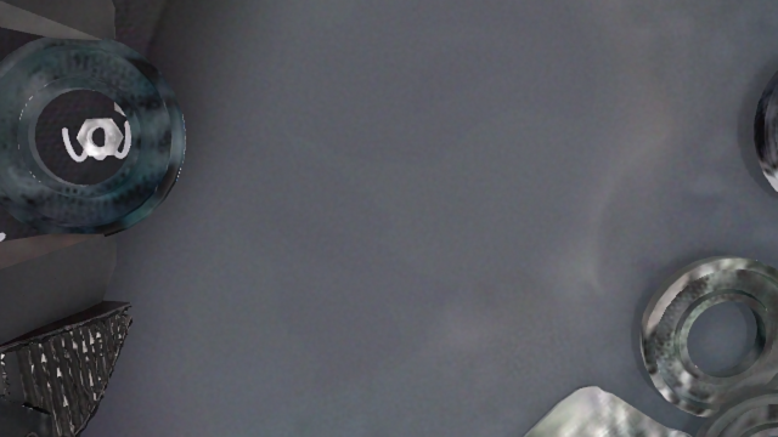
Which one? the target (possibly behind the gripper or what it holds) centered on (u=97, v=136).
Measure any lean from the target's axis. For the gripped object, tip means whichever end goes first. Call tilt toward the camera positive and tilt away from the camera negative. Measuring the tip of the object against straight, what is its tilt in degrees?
-3°
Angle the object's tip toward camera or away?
toward
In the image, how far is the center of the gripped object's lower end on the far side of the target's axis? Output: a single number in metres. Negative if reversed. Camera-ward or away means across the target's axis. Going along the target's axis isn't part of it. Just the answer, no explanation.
0.002
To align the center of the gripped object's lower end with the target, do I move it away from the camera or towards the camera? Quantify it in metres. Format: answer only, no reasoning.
towards, 0.002 m
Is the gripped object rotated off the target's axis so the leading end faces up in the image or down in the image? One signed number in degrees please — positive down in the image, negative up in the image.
1
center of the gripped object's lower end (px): (85, 137)
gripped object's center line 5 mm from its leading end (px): (80, 137)
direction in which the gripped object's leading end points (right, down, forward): [-0.14, -0.08, 0.99]
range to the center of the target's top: 20.3 cm
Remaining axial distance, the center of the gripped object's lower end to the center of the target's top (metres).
Unclear when looking along the axis: roughly 0.000 to 0.010 m. A side view would help.
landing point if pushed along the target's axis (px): (89, 137)
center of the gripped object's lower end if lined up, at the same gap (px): (93, 136)
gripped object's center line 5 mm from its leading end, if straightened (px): (79, 137)
